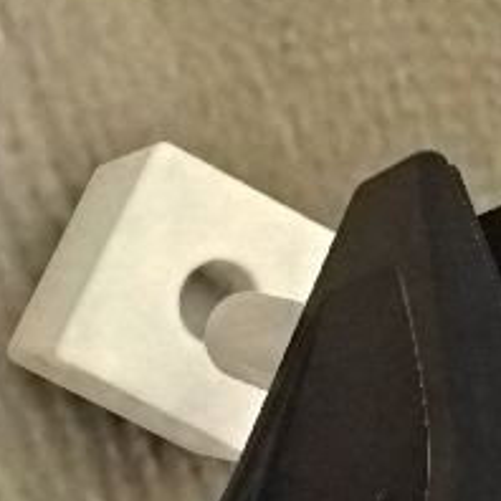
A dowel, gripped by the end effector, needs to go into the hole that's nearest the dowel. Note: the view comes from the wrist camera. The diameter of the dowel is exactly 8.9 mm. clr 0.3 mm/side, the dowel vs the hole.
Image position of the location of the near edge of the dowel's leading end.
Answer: x=203, y=337

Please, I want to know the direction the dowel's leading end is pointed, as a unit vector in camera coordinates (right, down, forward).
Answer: [-0.36, -0.01, 0.93]

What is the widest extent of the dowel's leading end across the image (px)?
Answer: 89 px

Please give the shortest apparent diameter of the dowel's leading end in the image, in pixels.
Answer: 84 px

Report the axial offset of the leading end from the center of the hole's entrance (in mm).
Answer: 27.5 mm

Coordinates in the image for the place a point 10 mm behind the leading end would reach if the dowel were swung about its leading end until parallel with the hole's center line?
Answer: x=282, y=334

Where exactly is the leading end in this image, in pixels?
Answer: x=246, y=335

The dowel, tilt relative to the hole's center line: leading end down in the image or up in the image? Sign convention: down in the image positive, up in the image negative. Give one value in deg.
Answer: -6

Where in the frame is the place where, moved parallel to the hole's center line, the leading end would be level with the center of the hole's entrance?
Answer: x=164, y=336

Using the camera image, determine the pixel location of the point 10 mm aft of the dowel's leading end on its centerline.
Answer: x=278, y=345

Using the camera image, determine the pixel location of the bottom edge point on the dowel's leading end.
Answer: x=246, y=379

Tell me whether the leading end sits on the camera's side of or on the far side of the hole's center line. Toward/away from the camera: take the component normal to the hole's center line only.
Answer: camera's side

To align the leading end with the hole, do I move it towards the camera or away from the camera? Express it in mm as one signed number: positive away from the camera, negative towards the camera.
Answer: 7.1

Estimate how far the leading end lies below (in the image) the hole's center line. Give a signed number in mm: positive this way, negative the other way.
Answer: 3.6

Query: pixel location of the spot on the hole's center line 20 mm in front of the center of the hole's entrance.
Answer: x=283, y=297
